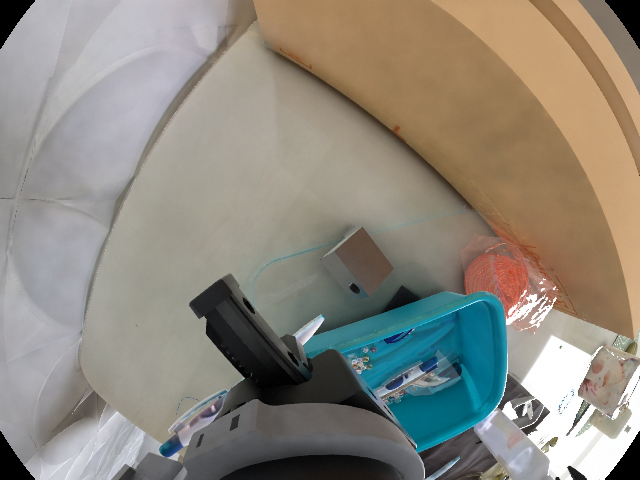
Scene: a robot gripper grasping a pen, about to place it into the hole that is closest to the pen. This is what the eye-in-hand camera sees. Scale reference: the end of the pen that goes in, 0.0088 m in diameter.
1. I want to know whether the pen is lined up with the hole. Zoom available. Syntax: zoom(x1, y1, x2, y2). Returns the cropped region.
zoom(290, 280, 390, 380)
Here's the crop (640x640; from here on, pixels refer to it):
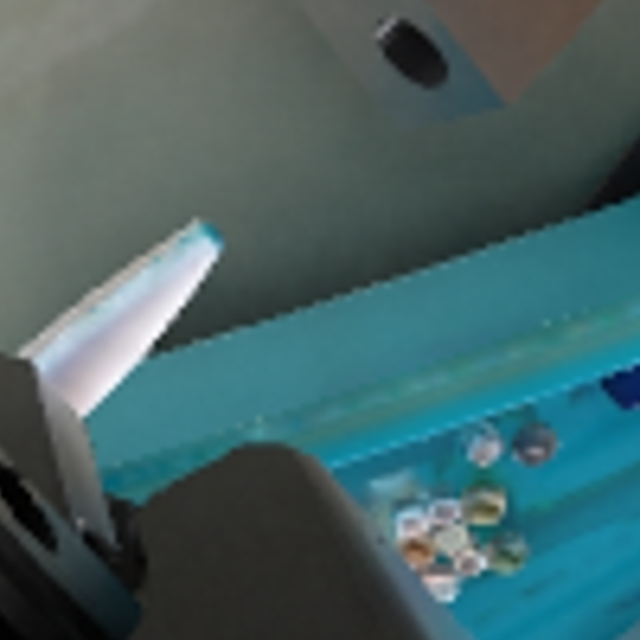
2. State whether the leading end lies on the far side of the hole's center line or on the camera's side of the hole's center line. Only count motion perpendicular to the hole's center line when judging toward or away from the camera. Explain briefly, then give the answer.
Leading end at (212, 231), hole at (411, 53)
Gap along the axis ≈ 29.8 mm
Pushed straight in, it lands at (390, 53)
Its miss has a component of 14.6 px away from the camera
Scale that way ≈ 4.49 px/mm
Offset = 14.6 / 4.49 = 3.3 mm
So: Far side
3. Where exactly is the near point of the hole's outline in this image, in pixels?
(427, 36)
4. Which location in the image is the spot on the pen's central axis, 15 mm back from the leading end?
(111, 328)
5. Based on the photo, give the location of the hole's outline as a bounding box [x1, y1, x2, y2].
[375, 17, 447, 88]
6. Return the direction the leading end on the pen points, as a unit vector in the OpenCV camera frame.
[0.68, -0.54, 0.50]
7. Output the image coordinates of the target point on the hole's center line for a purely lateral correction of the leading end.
(232, 234)
